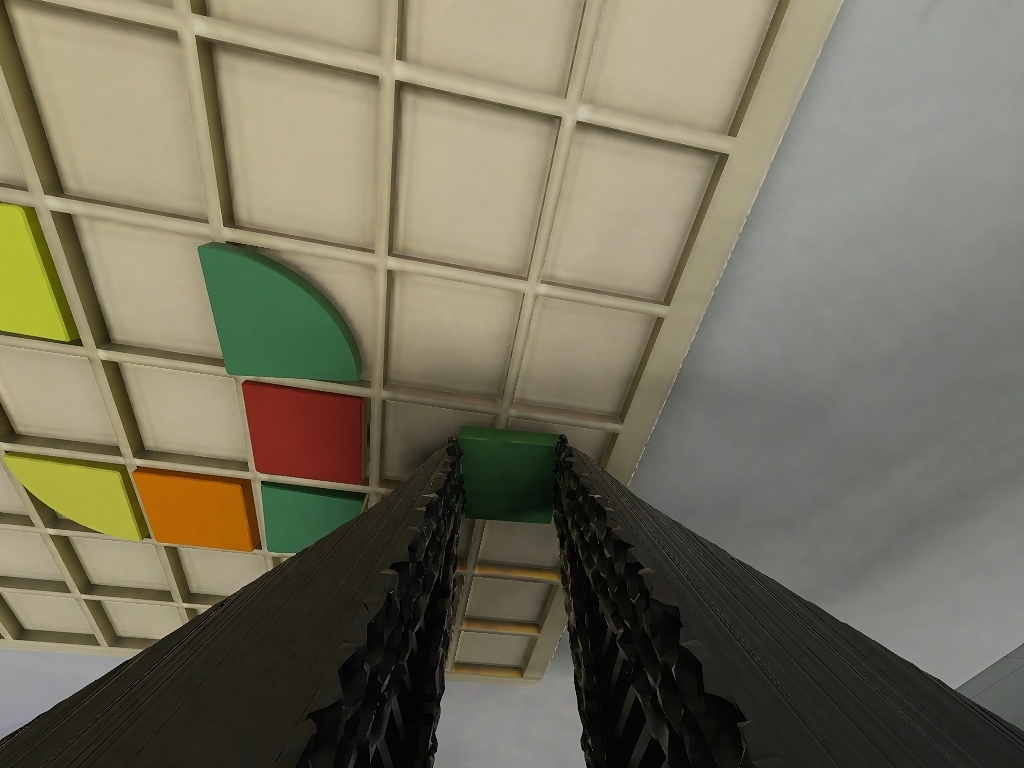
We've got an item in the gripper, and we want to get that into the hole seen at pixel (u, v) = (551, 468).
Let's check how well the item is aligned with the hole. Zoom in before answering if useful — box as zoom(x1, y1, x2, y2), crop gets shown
zoom(360, 280, 730, 650)
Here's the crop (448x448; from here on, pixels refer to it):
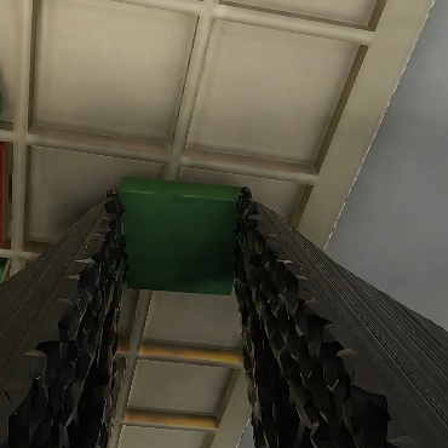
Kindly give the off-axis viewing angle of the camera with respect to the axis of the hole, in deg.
41
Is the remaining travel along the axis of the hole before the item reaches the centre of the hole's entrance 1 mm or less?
Yes
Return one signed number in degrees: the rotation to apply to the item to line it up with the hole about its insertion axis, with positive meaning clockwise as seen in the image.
4
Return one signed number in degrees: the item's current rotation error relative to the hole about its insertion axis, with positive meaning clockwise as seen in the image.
-4
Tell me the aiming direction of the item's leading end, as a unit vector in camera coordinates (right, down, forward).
[-0.02, -0.47, 0.88]
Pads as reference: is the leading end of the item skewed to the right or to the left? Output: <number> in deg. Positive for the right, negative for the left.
0
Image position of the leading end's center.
(179, 231)
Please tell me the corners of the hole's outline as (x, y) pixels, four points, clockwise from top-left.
(179, 164), (314, 185), (276, 282), (157, 267)
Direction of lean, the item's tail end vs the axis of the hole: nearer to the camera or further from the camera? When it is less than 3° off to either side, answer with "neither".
neither
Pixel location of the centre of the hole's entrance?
(232, 228)
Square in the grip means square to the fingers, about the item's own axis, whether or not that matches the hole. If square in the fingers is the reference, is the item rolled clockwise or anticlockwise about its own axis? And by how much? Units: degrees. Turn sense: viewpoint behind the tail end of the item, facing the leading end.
6° clockwise
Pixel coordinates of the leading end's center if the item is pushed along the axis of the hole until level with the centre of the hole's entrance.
(179, 229)
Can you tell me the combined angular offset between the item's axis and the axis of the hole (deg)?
0
